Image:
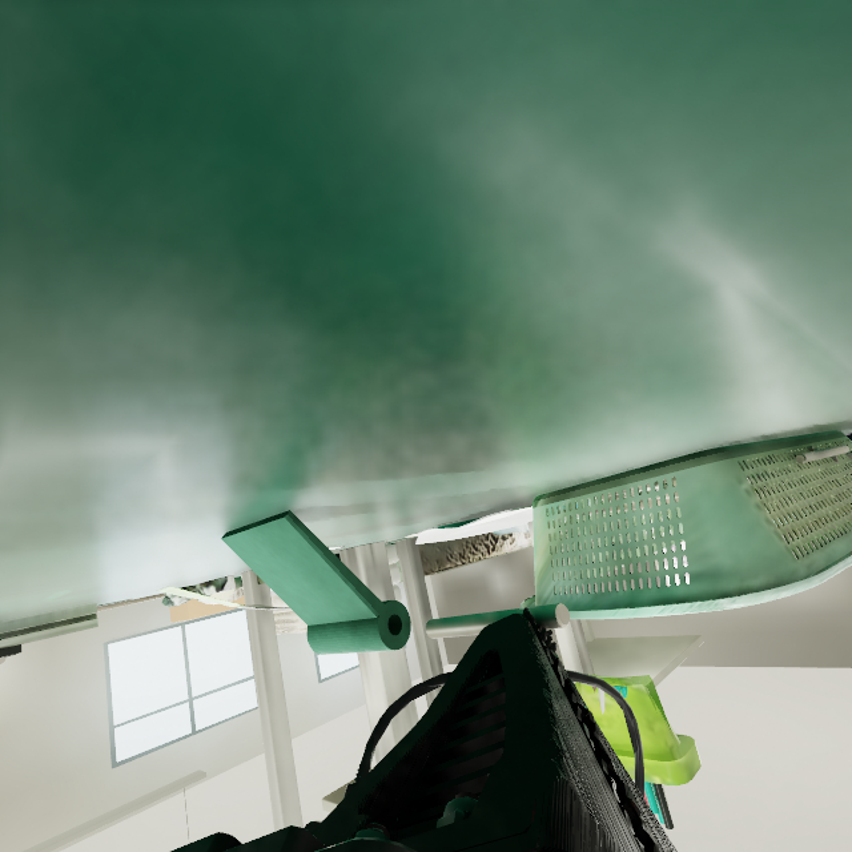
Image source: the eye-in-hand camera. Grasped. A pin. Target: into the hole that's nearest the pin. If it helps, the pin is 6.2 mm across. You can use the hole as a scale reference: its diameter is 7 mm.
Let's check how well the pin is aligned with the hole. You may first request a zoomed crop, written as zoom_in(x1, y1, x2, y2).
zoom_in(360, 560, 530, 730)
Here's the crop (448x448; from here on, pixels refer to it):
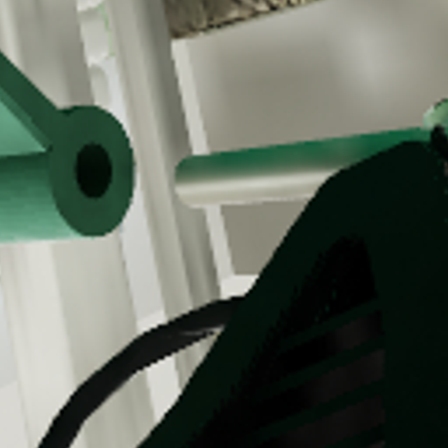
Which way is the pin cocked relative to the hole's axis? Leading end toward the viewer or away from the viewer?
Away
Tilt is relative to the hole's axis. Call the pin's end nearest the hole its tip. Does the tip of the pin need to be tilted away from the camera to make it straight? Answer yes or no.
no
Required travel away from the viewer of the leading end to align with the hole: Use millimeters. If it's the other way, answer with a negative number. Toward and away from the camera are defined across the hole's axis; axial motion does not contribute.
-8.0
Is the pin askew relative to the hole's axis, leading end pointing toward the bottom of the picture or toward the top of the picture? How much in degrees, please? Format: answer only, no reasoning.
1° down
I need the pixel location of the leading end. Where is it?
(188, 181)
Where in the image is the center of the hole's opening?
(93, 170)
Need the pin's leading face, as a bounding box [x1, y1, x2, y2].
[171, 156, 206, 207]
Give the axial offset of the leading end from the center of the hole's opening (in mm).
9.4
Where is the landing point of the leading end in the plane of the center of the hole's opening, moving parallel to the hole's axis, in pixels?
(136, 186)
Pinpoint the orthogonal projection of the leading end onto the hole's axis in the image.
(145, 165)
